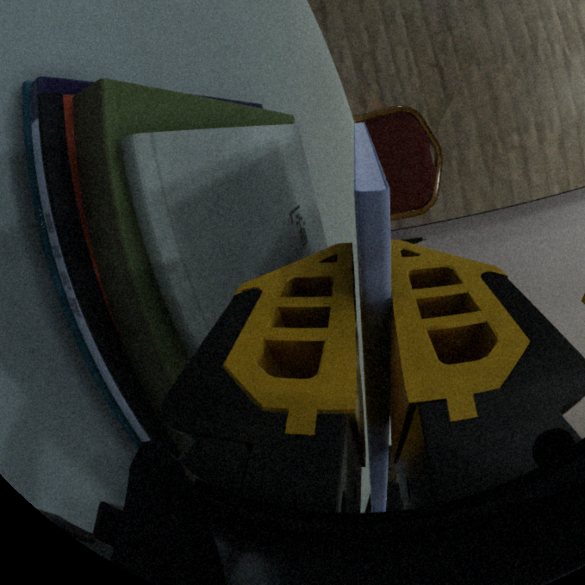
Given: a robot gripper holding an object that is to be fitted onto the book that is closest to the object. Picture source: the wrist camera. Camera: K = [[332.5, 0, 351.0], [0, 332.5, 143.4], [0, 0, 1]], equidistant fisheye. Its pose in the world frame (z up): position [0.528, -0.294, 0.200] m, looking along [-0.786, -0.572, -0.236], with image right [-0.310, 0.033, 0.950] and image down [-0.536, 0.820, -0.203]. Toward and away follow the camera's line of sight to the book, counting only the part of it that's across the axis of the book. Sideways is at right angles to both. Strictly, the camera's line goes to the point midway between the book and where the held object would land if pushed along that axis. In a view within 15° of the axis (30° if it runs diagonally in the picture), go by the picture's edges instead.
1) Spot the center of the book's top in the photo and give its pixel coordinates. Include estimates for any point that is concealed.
(295, 312)

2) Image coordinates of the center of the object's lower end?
(364, 348)

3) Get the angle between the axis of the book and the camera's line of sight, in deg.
63°

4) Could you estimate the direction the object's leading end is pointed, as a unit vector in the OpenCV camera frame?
[-1.00, 0.05, 0.02]

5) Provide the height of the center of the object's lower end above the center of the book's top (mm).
40.0 mm

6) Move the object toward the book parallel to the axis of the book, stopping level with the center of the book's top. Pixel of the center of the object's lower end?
(292, 348)

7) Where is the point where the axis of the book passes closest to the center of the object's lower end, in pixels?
(364, 309)

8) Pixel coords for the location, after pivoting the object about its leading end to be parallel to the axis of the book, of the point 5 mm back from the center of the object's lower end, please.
(374, 347)

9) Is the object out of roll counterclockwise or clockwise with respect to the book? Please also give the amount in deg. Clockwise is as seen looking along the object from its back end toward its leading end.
counterclockwise, 6°

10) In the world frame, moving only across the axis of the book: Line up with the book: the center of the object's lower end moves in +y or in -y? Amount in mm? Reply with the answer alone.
-y, 21.0 mm

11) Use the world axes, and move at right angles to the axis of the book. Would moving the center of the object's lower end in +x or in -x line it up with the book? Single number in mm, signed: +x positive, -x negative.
-2.6

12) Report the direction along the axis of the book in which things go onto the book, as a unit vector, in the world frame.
[0.00, 0.00, -1.00]

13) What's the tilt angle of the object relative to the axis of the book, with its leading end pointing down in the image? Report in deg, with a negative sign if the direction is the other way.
-1

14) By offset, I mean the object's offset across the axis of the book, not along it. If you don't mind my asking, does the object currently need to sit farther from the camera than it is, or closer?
farther

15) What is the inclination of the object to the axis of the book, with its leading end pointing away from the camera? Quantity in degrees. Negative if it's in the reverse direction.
-16

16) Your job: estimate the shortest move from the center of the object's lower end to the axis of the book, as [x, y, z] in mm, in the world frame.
[-2.6, -21.0, 0.0]
